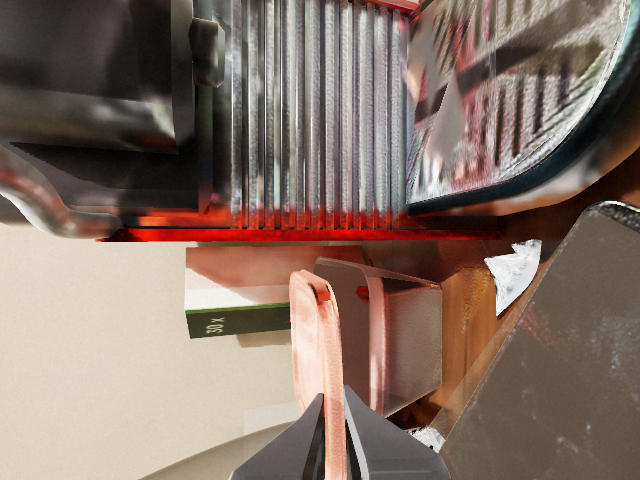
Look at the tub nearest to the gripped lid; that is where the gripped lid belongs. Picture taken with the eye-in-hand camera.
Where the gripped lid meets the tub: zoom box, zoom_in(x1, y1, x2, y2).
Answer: zoom_in(100, 100, 480, 480)
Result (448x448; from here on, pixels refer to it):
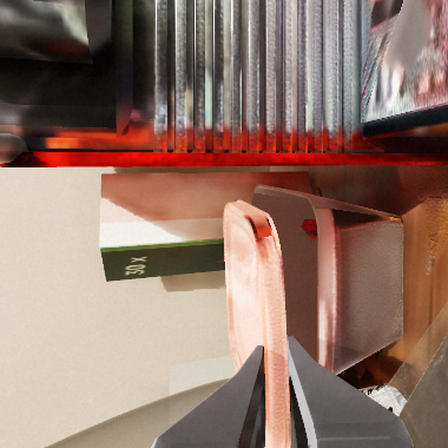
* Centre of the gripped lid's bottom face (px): (256, 304)
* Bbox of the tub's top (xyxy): [250, 182, 319, 408]
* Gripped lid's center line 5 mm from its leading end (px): (247, 305)
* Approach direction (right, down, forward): [0.94, 0.00, 0.33]
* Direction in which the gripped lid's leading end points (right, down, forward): [0.97, -0.05, 0.23]
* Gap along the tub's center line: 17.5 mm
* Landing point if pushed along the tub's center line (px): (286, 300)
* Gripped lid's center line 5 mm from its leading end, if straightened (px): (247, 305)
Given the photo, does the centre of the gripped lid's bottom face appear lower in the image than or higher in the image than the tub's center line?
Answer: Lower
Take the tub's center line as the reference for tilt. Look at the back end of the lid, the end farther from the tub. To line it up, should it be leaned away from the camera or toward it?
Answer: Toward it
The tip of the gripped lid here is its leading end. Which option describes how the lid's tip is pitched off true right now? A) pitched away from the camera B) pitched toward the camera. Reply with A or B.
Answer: B
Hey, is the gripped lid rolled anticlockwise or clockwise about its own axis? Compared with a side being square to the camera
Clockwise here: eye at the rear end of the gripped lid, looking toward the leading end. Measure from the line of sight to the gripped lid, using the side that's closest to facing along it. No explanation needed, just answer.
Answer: Clockwise
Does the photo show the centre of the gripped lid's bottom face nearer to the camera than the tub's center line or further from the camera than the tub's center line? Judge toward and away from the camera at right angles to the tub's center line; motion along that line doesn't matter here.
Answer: Nearer
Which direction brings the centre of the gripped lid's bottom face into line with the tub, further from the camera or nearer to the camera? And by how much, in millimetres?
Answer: Further, 8.6 mm
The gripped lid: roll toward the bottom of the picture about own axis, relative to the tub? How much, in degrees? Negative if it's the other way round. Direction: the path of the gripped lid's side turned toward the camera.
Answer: -0.8
